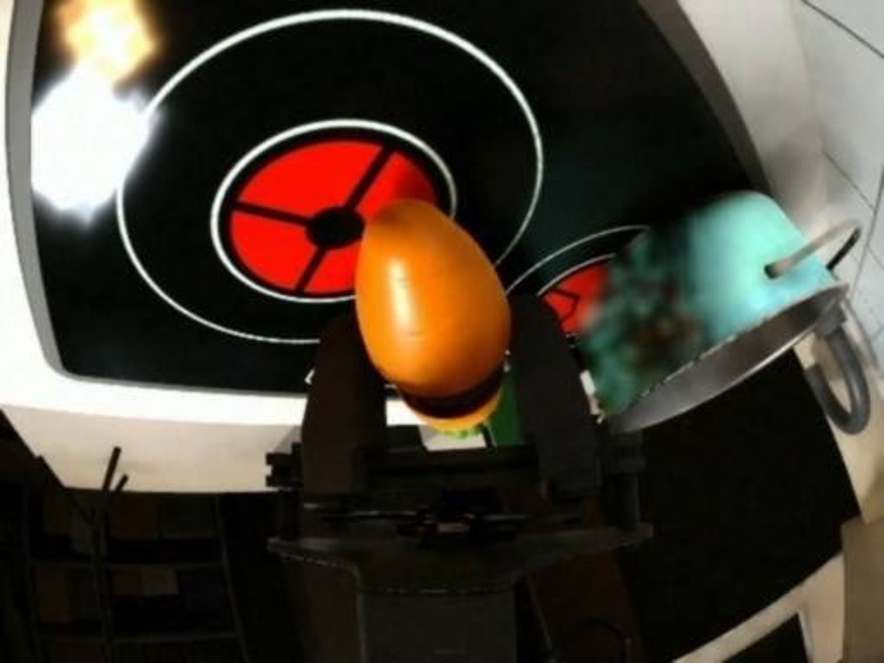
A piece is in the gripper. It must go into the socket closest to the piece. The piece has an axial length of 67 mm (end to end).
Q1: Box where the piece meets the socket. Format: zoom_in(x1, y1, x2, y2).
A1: zoom_in(300, 90, 720, 510)
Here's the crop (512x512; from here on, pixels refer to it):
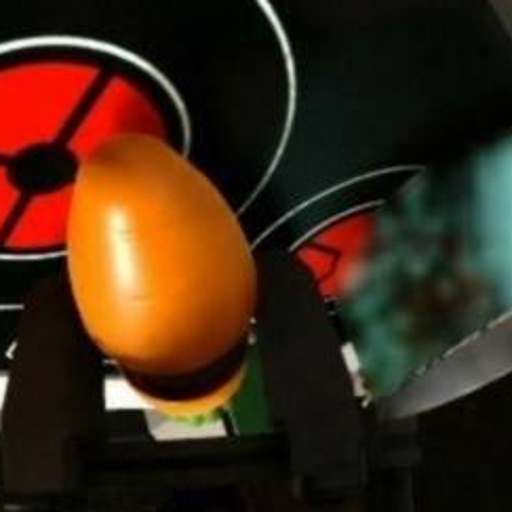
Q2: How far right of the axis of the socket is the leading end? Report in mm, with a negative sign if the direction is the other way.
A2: 1.6
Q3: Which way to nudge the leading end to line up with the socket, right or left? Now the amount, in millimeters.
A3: left, 1.6 mm
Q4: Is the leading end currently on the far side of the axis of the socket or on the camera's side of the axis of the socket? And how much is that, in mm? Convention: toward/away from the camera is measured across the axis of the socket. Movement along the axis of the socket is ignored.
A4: camera's side, 2.3 mm
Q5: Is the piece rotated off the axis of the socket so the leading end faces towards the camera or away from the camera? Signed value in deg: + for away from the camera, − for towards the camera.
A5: 3
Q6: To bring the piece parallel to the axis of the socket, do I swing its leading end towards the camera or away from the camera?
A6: towards
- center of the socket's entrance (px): [179, 336]
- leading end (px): [182, 327]
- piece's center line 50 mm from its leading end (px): [143, 217]
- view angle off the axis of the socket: 24°
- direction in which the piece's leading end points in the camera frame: [0.14, 0.42, 0.90]
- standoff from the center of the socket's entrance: 9.9 mm
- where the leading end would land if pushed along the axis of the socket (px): [187, 342]
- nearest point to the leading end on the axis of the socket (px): [173, 321]
